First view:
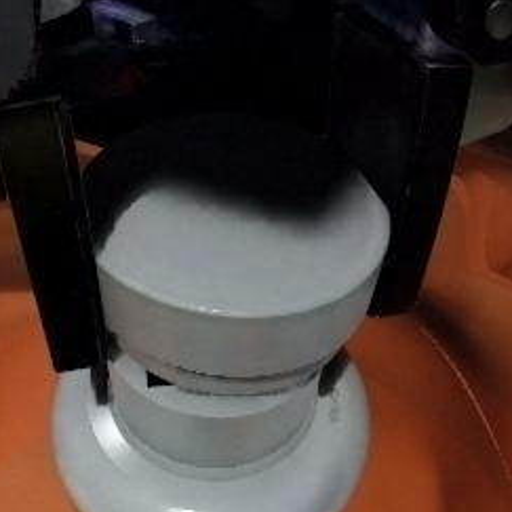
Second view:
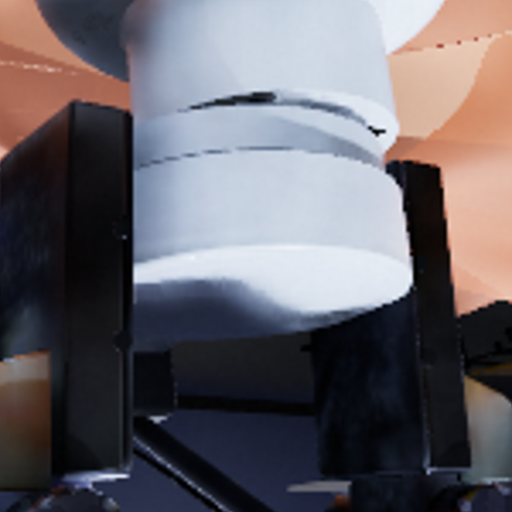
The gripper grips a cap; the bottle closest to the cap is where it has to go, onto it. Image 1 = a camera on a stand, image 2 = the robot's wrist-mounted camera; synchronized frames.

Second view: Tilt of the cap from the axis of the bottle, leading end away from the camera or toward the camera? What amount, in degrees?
Away, 1°
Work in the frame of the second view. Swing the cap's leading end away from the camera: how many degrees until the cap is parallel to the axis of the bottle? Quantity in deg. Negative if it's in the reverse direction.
-1
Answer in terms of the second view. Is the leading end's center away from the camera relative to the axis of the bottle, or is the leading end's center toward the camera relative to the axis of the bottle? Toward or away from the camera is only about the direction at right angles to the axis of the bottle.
Away
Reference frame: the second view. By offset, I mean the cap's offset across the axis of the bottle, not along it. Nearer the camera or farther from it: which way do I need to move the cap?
Nearer the camera.
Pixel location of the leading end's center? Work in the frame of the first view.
(226, 285)
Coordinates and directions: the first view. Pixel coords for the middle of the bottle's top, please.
(216, 317)
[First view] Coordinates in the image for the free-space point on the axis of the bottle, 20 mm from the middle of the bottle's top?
(218, 203)
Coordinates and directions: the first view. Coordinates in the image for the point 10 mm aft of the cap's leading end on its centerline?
(230, 231)
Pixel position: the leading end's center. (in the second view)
(232, 168)
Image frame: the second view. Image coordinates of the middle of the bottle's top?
(266, 146)
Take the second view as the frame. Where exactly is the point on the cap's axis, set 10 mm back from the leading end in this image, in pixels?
(238, 247)
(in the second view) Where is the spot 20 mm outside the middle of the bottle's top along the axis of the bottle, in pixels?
(284, 309)
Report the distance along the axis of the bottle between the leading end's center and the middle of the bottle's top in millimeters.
2 mm
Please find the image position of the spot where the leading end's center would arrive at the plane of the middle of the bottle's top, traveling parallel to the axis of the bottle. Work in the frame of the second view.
(231, 155)
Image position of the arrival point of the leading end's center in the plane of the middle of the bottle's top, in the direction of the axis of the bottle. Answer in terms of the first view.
(226, 293)
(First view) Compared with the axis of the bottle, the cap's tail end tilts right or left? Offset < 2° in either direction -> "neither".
neither
